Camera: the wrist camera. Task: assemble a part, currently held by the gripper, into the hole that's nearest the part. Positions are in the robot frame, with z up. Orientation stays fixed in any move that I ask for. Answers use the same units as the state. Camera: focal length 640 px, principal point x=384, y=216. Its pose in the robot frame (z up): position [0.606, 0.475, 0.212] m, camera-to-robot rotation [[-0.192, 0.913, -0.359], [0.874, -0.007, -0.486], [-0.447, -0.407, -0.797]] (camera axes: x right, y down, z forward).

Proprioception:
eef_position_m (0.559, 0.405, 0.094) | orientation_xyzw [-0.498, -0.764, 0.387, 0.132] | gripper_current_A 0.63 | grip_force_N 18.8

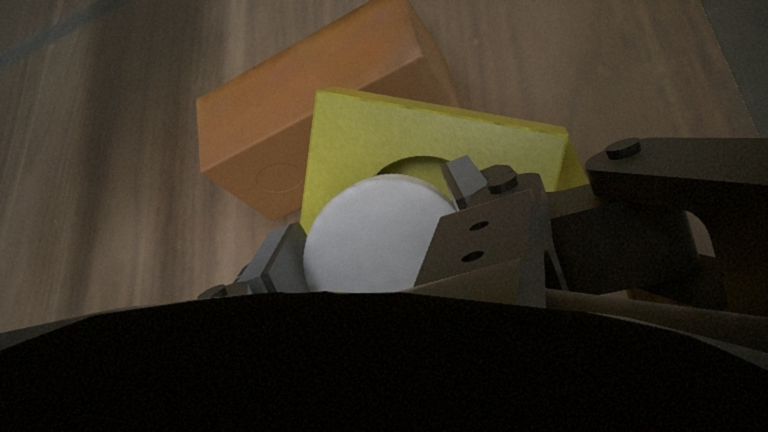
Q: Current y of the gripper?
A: 0.405 m
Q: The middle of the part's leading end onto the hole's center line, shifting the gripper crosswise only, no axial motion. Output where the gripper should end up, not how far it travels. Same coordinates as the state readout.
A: (0.562, 0.407, 0.091)
